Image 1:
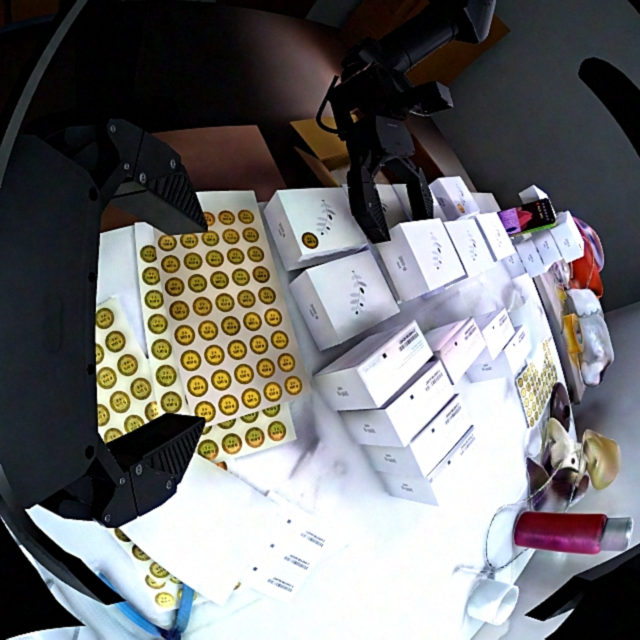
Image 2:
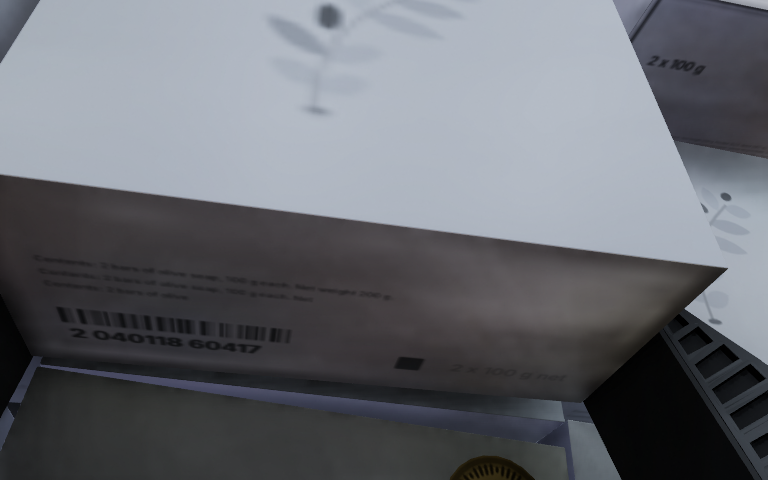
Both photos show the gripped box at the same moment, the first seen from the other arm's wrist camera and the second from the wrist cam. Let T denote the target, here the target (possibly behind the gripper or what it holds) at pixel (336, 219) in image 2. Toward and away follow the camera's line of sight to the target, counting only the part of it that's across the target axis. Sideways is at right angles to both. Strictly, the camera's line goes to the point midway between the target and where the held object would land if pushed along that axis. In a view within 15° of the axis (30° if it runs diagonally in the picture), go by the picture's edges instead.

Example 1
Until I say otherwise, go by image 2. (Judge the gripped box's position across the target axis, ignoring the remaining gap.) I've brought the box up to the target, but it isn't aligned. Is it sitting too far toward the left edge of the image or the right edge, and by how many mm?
The left edge, 1.1 mm
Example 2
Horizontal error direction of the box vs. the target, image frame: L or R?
L
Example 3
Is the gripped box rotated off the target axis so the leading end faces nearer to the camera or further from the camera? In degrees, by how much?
nearer, 1.1 degrees
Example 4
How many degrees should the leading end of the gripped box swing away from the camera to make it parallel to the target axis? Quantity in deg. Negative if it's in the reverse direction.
1.1
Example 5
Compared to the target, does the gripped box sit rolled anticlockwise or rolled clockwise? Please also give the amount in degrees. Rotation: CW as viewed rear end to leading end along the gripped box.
anticlockwise, 0.2 degrees
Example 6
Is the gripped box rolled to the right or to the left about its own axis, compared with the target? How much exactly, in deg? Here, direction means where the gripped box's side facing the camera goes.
right, 0.2 degrees
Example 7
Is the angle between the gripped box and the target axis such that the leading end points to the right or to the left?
right
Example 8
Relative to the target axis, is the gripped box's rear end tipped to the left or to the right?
left
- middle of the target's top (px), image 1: x=407, y=265
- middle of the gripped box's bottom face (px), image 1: x=410, y=263
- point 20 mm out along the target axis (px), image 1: x=417, y=259
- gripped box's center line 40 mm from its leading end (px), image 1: x=432, y=252
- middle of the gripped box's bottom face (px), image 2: x=336, y=205
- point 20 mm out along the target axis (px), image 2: x=355, y=161
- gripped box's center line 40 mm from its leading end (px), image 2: x=368, y=59
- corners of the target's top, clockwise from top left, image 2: x=152, y=54, x=515, y=131, x=566, y=424, x=36, y=365
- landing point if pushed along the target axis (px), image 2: x=332, y=217
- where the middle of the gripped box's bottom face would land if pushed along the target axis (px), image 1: x=407, y=265
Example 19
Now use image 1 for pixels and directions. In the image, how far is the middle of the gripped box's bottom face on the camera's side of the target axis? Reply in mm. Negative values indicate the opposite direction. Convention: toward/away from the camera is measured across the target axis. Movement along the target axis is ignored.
-1.1
